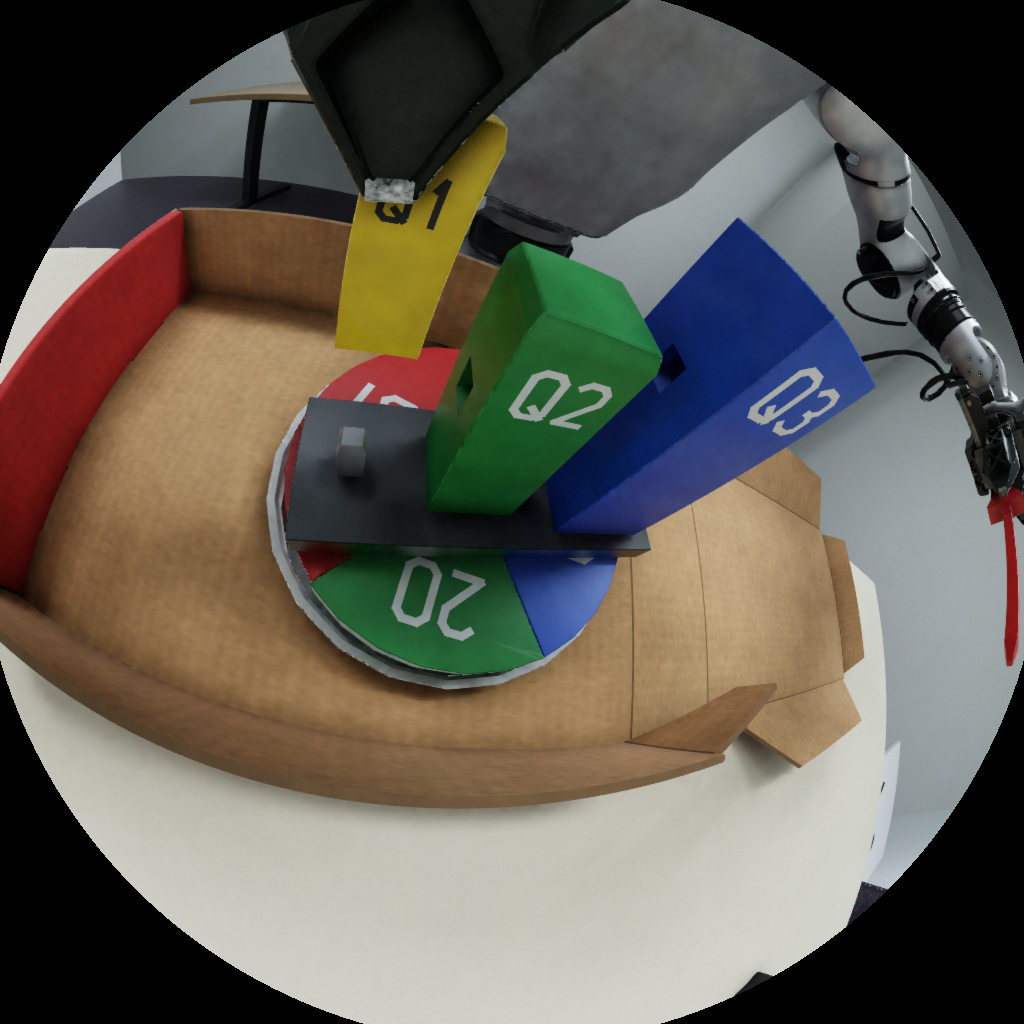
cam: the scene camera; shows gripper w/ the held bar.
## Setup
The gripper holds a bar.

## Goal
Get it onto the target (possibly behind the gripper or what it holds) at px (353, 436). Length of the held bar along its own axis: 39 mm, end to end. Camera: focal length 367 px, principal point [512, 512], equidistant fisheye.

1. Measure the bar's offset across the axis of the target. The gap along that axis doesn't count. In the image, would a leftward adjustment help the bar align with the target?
Yes
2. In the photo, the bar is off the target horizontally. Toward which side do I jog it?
The left side
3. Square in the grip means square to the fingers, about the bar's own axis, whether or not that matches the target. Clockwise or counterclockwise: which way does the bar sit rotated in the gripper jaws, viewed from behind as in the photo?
Counterclockwise
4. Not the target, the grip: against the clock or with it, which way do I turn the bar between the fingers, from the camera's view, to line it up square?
with
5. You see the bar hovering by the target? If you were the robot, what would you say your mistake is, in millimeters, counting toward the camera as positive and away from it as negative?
-6.4 mm
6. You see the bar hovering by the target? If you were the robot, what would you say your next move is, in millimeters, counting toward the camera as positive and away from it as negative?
+6.4 mm
